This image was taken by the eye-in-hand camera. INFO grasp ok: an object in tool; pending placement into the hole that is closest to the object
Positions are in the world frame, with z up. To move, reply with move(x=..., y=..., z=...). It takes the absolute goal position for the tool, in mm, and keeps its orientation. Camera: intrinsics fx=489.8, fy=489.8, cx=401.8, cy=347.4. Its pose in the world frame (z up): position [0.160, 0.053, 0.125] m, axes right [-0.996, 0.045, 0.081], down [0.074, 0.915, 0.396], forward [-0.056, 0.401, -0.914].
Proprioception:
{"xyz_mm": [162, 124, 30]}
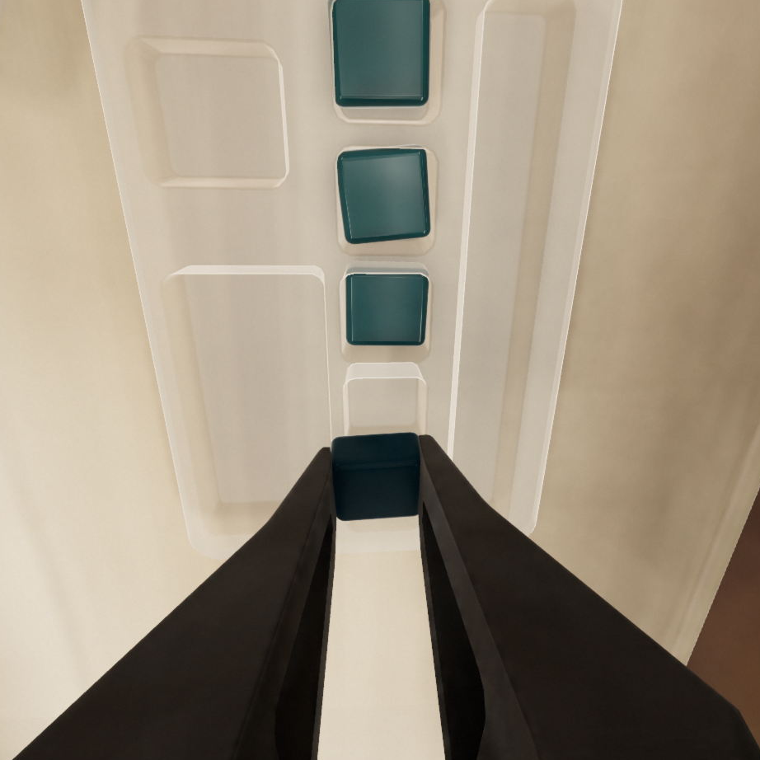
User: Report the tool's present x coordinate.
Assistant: 162
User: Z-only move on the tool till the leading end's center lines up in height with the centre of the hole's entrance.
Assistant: move(x=162, y=124, z=15)
